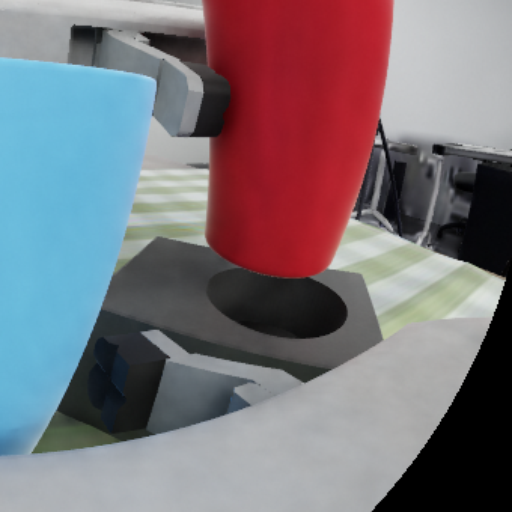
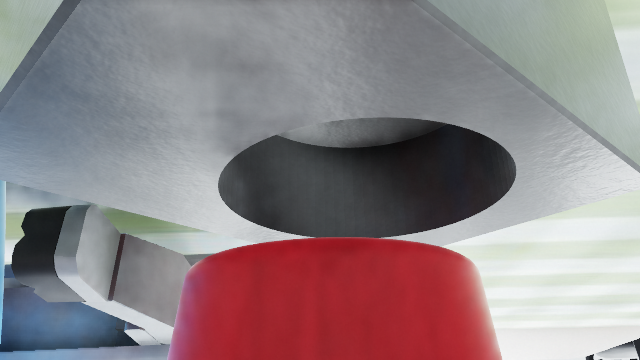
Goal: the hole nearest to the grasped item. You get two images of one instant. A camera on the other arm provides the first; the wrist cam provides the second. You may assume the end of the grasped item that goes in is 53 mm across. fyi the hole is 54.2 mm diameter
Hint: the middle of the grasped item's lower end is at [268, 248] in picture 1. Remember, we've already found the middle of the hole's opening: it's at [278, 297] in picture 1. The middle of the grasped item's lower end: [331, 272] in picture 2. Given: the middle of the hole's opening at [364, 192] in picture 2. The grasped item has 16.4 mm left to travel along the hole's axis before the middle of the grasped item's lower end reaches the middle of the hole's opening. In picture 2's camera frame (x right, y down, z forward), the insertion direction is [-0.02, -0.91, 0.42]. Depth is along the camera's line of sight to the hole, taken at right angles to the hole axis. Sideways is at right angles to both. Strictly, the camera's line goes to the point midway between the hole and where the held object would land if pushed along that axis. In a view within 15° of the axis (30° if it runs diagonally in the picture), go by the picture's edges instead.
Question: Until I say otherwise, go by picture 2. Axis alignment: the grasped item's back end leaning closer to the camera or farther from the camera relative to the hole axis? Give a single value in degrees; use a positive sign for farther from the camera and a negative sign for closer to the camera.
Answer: 3

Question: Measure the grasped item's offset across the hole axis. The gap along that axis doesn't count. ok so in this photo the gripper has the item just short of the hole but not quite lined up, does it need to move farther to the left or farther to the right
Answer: farther to the right

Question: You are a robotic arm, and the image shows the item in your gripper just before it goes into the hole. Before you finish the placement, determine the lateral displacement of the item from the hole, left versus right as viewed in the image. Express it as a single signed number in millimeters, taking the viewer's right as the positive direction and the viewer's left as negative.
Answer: -6.5 mm

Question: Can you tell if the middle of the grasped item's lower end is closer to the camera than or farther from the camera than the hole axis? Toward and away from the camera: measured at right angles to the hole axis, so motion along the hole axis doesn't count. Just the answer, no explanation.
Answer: closer

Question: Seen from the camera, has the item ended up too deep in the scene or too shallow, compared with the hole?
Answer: Too shallow

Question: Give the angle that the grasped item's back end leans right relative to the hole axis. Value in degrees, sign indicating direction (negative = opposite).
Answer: 0
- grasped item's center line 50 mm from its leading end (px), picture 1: [295, 92]
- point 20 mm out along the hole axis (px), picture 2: [370, 299]
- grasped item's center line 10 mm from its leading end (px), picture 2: [332, 334]
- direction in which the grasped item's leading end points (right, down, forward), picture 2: [-0.02, -0.93, 0.37]
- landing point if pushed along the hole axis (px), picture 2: [328, 182]
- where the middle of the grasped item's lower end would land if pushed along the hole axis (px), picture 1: [255, 294]
